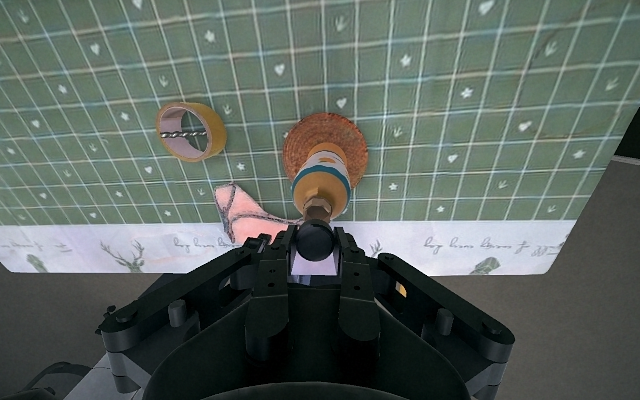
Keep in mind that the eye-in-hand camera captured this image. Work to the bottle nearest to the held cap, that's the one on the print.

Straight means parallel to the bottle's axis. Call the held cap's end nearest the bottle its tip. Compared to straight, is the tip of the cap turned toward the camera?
No
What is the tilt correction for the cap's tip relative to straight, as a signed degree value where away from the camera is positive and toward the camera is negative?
-14.0°
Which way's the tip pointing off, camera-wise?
Away from the camera.
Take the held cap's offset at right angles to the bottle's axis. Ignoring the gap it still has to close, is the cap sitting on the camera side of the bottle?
No
